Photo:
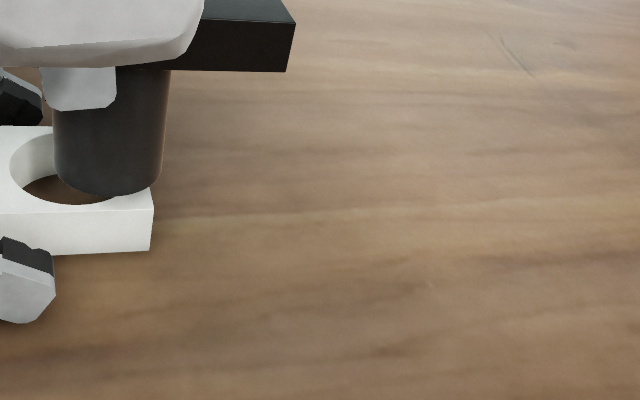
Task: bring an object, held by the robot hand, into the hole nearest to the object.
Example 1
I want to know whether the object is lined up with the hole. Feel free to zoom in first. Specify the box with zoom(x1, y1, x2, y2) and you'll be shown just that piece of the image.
zoom(10, 40, 300, 330)
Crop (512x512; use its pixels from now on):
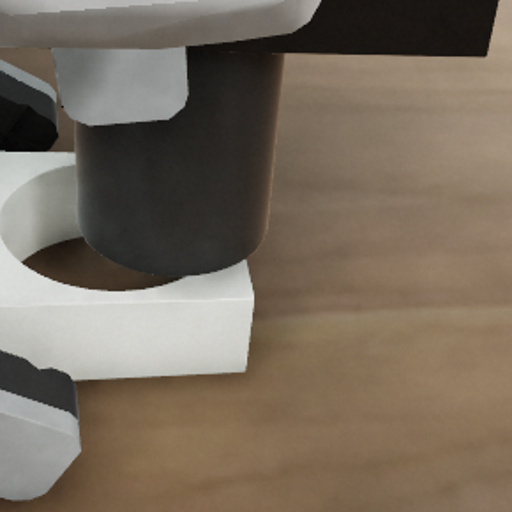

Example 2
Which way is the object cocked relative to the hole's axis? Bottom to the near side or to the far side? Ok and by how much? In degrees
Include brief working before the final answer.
Bottom at x=174, y=219
20 mm back along its center line: x=177, y=134
If it were straight, that would be at x=180, y=134
The difference has a component of 0.6 px to the near side
At about 2.96 px/mm, that's 0.6 / 2.96 = 0.2 mm
Its tail end leans asin(0.2 / 20) = 1° that way, so its bottom points to the far side
Answer: Far side, 1°

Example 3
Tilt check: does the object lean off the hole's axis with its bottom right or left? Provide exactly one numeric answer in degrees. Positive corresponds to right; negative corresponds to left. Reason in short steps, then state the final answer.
Bottom at x=174, y=219
20 mm back along its center line: x=177, y=134
If it were straight, that would be at x=180, y=134
The difference has a component of 2.3 px left
At about 5.6 px/mm, that's 2.3 / 5.6 = 0.4 mm
Its tail end leans asin(0.4 / 20) = 1° that way, so its bottom points right
Answer: +1

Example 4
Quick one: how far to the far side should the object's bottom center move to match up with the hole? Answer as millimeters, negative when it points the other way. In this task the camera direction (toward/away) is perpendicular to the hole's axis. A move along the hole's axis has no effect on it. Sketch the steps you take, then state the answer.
Bottom at x=174, y=219, hole at x=114, y=222
Gap along the axis ≈ 1.4 mm
Pushed straight in, it lands at x=174, y=224
Its miss has a component of 0.9 px to the far side
Scale that way ≈ 3.1 px/mm
Offset = 0.9 / 3.1 = 0.3 mm
Answer: -0.3

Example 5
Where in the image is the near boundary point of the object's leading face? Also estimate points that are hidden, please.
x=173, y=278

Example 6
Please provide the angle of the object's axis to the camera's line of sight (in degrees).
52°

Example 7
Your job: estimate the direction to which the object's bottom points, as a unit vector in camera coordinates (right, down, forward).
[-0.22, 0.76, 0.61]

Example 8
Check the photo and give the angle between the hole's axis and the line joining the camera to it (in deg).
53°

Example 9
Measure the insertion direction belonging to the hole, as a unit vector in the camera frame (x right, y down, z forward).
[-0.24, 0.76, 0.60]

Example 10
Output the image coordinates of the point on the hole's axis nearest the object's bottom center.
x=114, y=216

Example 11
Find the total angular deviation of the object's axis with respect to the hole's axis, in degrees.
1°
